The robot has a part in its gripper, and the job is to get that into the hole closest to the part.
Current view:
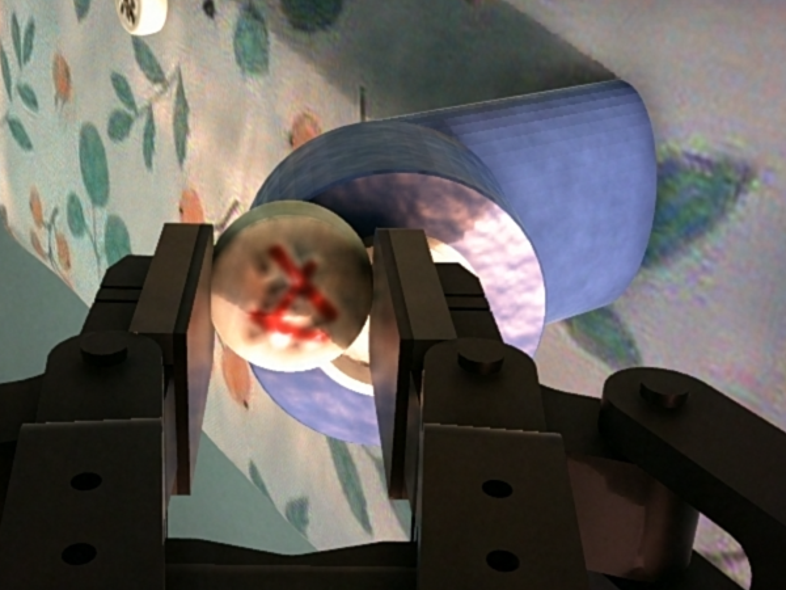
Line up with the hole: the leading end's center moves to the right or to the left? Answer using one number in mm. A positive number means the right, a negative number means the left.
+15.2
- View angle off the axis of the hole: 27.5 degrees
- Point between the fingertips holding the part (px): (292, 307)
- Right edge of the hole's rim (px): (474, 305)
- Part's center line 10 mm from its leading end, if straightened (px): (290, 304)
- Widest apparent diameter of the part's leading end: 159 px
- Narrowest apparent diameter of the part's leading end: 150 px
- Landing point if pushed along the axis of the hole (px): (288, 256)
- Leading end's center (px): (289, 275)
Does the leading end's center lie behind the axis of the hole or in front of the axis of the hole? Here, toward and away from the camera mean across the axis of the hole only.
In front
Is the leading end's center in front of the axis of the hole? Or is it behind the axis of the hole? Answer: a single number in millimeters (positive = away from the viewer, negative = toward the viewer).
-13.3
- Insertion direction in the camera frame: [-0.05, -0.42, 0.91]
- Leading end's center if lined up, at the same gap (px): (398, 337)
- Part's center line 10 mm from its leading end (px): (289, 296)
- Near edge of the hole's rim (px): (384, 243)
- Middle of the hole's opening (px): (393, 317)
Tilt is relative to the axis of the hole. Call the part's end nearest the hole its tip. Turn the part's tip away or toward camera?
toward
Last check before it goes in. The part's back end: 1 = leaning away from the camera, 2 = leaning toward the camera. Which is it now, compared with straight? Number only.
2
